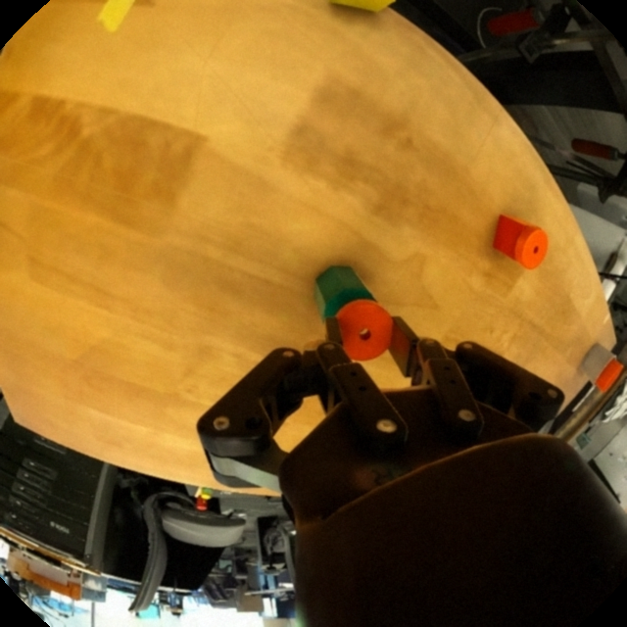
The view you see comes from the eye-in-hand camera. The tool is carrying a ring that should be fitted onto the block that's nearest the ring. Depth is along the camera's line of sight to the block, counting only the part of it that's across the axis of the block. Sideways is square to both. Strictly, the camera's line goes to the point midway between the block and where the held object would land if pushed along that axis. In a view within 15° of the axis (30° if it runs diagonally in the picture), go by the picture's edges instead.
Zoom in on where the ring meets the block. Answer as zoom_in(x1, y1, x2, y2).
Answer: zoom_in(310, 260, 420, 370)
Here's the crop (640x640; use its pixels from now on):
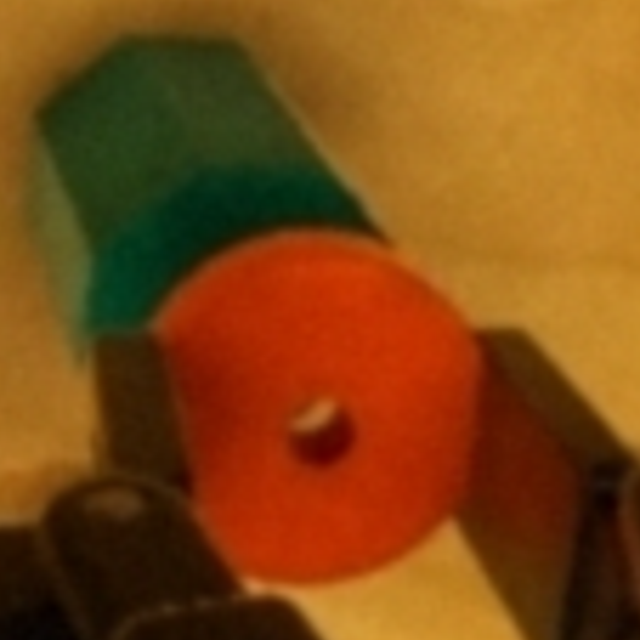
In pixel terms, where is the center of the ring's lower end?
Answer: [302, 394]
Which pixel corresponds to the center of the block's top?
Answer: [239, 312]
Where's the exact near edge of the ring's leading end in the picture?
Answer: [226, 249]
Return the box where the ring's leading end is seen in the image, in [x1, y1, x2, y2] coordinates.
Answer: [131, 228, 466, 547]
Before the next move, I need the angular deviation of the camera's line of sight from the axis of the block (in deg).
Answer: 37
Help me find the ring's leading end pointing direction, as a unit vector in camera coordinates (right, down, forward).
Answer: [-0.03, -0.33, 0.94]
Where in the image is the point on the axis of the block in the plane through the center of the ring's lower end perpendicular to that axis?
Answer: [285, 400]
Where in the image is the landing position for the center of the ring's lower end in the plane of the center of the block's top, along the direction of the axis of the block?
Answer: [255, 306]
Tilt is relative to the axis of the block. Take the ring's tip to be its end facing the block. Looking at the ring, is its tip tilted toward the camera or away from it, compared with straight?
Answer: away
